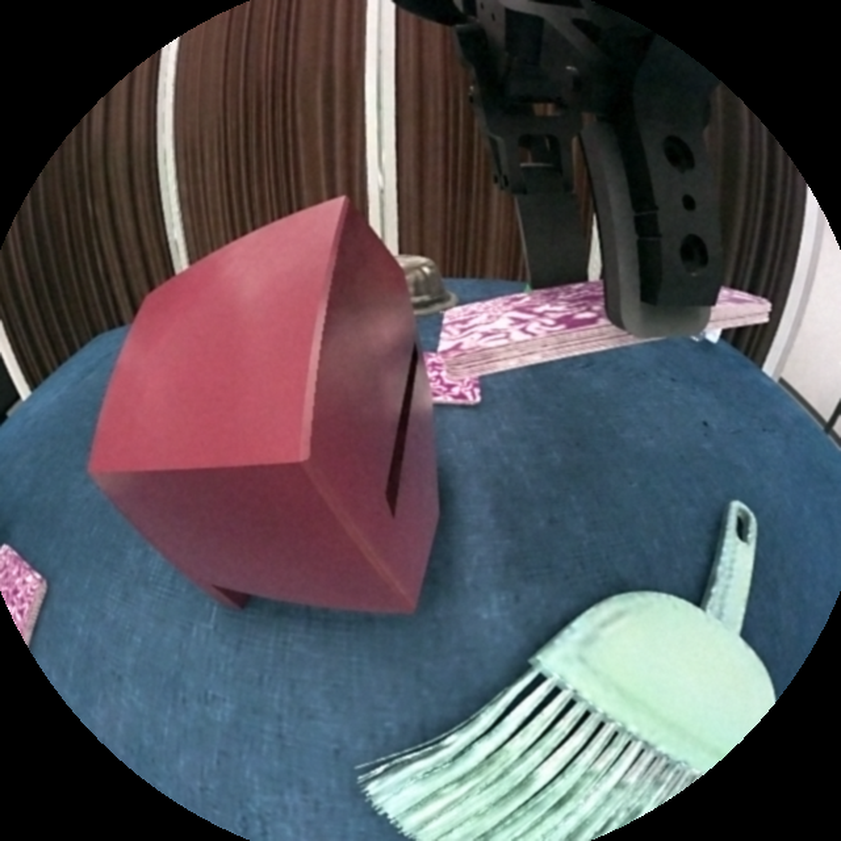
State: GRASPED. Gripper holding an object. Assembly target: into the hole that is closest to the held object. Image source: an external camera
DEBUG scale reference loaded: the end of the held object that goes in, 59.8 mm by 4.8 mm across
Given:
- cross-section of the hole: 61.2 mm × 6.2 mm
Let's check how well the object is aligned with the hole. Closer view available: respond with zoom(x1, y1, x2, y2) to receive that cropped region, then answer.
zoom(260, 160, 710, 610)
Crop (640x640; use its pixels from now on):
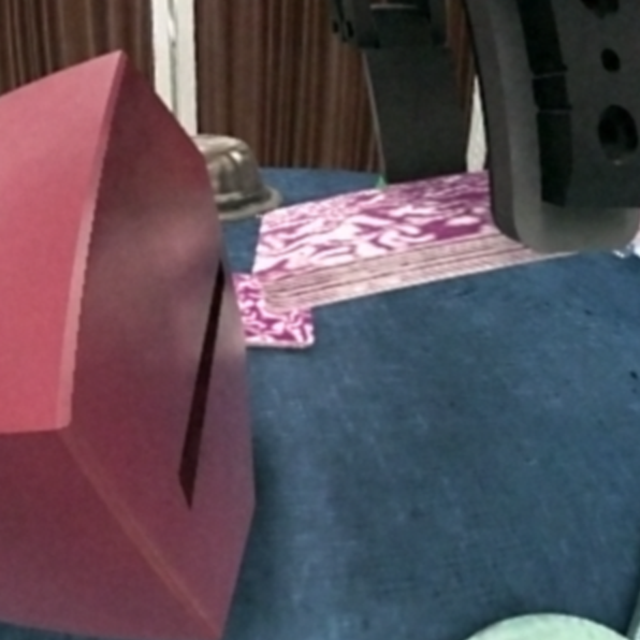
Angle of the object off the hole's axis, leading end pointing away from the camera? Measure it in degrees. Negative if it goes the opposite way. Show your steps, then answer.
Leading end at [260, 247]
30 mm back along its center line: [413, 214]
If it were straight, that would be at [415, 229]
The difference has a component of 1.0 px nearer to the camera
At about 1.48 px/mm, that's 1.0 / 1.48 = 0.7 mm
Its tail end leans asin(0.7 / 30) = 1° that way, so its leading end points further from the camera
So: 1
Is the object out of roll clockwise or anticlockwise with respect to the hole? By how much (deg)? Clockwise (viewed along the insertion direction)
Clockwise, 10°
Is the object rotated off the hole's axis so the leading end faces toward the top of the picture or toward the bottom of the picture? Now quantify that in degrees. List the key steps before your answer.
Leading end at [260, 247]
30 mm back along its center line: [413, 214]
If it were straight, that would be at [415, 229]
The difference has a component of 14.5 px toward the top of the picture
At about 5.22 px/mm, that's 14.5 / 5.22 = 2.8 mm
Its tail end leans asin(2.8 / 30) = 5° that way, so its leading end points toward the bottom of the picture
So: Down, 5°
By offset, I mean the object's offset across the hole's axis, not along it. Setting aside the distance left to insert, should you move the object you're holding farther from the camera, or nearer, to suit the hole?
Nearer
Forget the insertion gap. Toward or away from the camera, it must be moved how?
Toward the camera
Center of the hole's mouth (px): [209, 346]
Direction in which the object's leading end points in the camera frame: [-0.95, 0.20, 0.22]
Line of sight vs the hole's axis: 78°
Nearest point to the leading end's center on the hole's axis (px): [268, 338]
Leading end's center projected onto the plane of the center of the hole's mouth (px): [208, 255]
